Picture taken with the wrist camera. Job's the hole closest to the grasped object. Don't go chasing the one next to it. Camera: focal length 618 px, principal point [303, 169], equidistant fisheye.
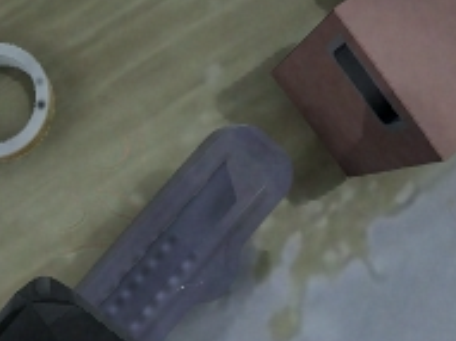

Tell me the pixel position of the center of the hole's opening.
[365, 85]
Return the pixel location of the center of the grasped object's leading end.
[268, 141]
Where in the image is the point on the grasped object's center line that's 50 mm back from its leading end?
[132, 299]
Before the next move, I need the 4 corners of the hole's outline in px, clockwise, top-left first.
[330, 53], [344, 42], [401, 120], [384, 126]
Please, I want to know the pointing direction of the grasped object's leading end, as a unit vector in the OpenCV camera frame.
[0.62, -0.74, 0.25]
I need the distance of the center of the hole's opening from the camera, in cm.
15.2 cm
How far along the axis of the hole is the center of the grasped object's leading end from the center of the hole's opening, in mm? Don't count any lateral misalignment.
26.3 mm
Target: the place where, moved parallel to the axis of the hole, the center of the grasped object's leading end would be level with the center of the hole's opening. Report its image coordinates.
[347, 80]
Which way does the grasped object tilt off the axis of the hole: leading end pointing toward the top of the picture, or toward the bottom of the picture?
up
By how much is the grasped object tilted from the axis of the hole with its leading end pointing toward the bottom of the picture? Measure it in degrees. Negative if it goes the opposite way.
-11
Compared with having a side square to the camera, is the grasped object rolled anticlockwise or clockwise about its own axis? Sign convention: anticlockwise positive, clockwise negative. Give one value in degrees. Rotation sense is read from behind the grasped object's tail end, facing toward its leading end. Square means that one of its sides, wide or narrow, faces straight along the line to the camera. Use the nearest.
-20
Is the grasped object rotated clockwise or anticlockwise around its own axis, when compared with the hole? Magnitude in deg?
clockwise, 15 degrees
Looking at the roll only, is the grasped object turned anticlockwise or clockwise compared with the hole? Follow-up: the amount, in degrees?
clockwise, 15 degrees
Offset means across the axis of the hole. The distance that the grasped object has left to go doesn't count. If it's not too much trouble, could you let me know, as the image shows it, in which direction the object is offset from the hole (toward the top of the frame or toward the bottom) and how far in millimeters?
Toward the top of the frame, 3.7 mm
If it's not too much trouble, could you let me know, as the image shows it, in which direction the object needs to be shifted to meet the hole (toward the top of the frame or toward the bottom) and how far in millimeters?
Toward the bottom of the frame, 3.7 mm
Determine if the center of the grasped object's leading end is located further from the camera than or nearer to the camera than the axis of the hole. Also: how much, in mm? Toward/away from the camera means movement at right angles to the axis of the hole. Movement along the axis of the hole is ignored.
further, 7.1 mm
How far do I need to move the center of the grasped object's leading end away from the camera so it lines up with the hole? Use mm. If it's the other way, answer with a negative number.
-7.1
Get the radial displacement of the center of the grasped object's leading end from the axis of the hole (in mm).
8.0 mm
